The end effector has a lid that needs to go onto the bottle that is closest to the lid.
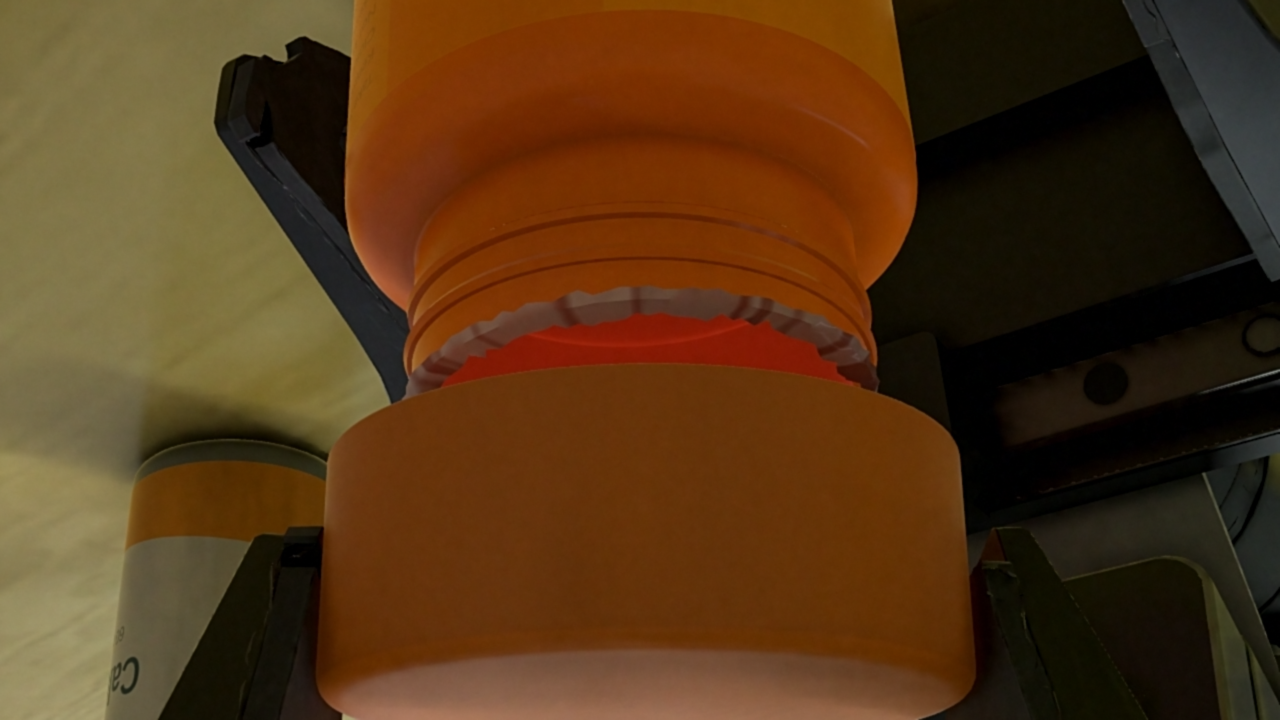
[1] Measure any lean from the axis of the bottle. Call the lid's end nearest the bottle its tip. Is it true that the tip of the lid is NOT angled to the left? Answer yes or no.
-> yes

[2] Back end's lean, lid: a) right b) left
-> b

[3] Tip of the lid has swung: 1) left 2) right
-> 2

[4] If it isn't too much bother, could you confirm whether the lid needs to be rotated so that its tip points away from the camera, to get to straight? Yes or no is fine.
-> Yes

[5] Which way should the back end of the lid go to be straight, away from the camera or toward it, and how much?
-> Toward the camera, 6 degrees.

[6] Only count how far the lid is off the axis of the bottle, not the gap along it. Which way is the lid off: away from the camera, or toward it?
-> toward
